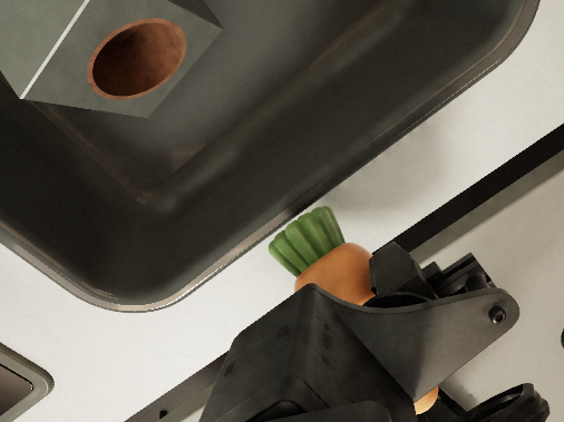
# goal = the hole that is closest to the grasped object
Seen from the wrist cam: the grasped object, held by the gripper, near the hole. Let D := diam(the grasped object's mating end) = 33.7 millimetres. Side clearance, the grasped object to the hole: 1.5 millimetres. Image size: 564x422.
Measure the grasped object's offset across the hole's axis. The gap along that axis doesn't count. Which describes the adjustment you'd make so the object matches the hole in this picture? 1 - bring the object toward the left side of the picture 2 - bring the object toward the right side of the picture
1
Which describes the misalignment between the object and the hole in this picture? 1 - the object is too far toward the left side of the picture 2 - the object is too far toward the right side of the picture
2
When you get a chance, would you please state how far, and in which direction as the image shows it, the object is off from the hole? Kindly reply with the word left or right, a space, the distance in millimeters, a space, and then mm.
right 12 mm
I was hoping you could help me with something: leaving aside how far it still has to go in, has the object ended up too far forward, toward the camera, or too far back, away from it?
back
